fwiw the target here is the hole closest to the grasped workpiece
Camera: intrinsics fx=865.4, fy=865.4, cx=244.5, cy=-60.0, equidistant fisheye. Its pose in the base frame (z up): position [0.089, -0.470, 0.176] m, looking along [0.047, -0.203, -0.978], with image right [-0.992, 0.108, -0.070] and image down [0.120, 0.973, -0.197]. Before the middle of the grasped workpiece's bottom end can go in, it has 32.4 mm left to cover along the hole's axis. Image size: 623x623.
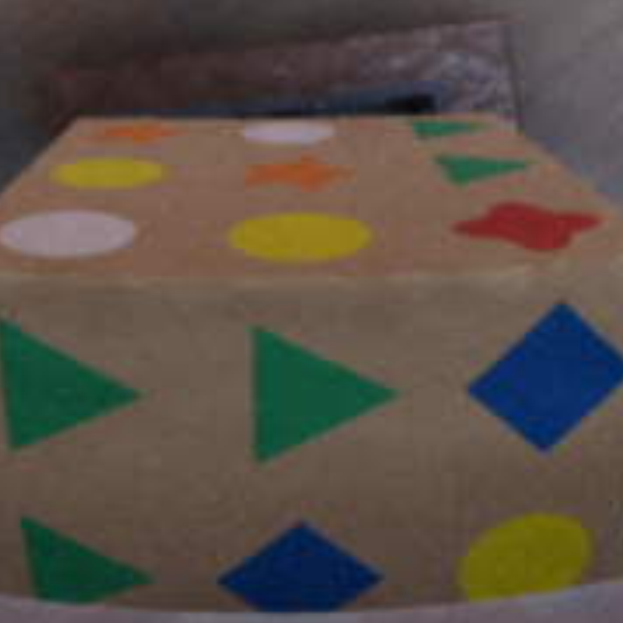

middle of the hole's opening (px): (288, 273)
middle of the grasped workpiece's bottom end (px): (287, 310)
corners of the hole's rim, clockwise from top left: (109, 128), (433, 92), (464, 403), (146, 434)
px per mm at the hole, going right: 5.9
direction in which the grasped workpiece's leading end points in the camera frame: [0.03, 0.00, 1.00]
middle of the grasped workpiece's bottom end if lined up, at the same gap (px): (283, 317)
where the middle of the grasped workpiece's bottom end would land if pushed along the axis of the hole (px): (291, 268)
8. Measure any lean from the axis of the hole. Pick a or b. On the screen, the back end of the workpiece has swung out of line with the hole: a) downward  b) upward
a
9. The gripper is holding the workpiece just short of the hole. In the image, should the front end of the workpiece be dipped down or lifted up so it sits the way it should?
down
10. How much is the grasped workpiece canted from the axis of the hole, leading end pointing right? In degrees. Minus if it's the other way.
-2.4
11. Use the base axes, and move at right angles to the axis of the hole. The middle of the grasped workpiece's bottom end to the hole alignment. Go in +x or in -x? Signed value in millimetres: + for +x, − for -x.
1
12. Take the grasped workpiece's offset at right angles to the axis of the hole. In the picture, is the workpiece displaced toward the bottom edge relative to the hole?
No
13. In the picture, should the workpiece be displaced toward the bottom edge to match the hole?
Yes
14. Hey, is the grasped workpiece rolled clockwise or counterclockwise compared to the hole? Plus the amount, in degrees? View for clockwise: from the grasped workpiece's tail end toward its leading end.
clockwise, 6.0°
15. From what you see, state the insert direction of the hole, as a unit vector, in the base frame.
[0.00, 0.00, -1.00]
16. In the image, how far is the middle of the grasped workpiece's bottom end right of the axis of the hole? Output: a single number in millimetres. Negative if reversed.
1
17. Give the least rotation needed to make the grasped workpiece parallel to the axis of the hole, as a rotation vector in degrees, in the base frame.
[12, 1, 0]
